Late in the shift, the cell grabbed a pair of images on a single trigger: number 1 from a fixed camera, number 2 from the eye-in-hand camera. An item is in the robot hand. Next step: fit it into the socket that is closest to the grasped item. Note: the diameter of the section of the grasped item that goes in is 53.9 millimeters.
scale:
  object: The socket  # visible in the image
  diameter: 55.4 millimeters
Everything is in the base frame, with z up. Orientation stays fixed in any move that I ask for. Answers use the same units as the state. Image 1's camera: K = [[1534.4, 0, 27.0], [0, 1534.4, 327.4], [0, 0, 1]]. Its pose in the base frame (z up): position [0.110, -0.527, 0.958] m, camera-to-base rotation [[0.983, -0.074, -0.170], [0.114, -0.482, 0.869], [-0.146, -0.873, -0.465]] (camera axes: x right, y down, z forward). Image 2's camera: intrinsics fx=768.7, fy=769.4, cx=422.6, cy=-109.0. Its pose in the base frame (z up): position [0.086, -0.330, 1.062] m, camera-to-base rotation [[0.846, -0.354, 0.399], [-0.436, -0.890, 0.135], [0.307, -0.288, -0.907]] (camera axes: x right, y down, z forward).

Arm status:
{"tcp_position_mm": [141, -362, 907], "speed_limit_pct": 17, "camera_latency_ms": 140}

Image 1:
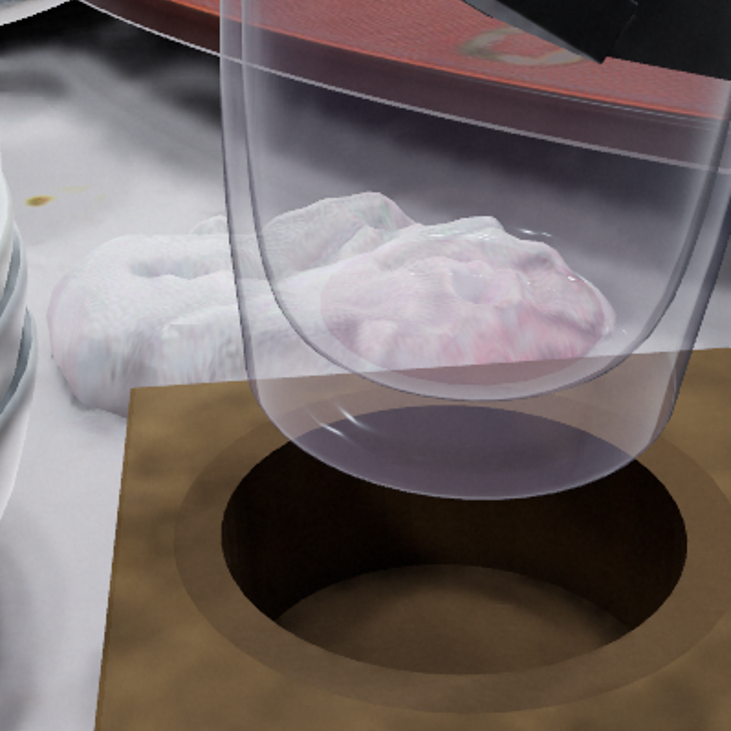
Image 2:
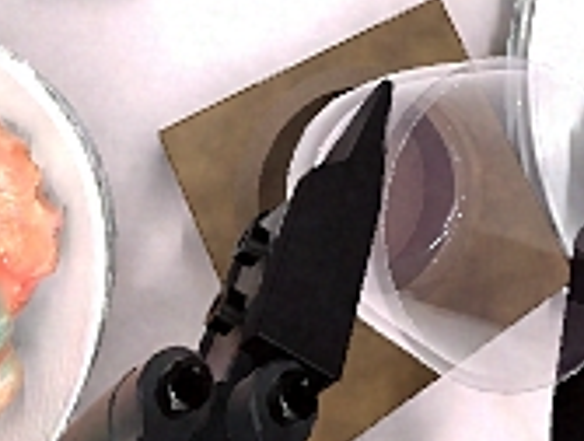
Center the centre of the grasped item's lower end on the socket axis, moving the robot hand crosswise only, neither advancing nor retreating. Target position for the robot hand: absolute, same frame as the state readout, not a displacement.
[139, -364, 907]
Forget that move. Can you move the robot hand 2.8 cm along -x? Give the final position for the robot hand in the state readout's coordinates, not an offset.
[113, -362, 907]
